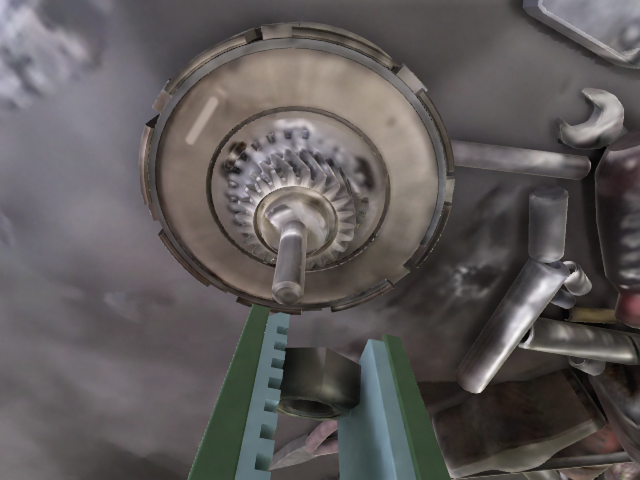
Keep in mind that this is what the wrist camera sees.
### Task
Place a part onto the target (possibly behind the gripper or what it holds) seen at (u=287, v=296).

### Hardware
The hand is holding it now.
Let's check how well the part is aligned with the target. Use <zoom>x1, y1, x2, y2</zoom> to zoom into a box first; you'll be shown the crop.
<zoom>130, 130, 420, 420</zoom>
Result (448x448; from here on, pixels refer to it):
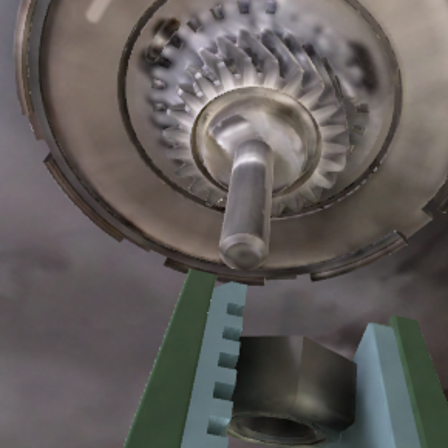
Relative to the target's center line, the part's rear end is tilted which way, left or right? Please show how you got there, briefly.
Leading end at [284, 363]
10 mm back along its center line: [274, 444]
If it were straight, that would be at [283, 435]
The difference has a component of 7.5 px left
At about 8.39 px/mm, that's 7.5 / 8.39 = 0.9 mm
Its rear end leans asin(0.9 / 10) = 5° that way, so its leading end points right
Final answer: left
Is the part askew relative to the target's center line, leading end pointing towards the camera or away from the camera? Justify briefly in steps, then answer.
If it were straight, the part would be seen about 53° from end-on
It's seen about 69° from end-on
Its rear end leans 69 - 53 = 16° away from the camera, so its leading end points towards the camera
Final answer: towards
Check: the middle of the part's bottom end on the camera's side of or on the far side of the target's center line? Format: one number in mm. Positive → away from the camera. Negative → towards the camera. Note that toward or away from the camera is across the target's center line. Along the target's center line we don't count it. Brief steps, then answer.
Leading end at [284, 363], target at [242, 256]
Gap along the axis ≈ 29.2 mm
Pushed straight on, it lands at [287, 223]
Its miss has a component of 36.4 px towards the camera
Scale that way ≈ 4.26 px/mm
Offset = 36.4 / 4.26 = 8.5 mm
Final answer: -8.5
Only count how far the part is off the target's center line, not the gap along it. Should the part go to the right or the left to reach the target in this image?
The left
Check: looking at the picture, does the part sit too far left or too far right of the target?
Too far right
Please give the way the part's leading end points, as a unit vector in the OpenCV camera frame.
[0.12, -0.76, 0.64]
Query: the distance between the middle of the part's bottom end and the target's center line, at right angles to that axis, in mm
11.4
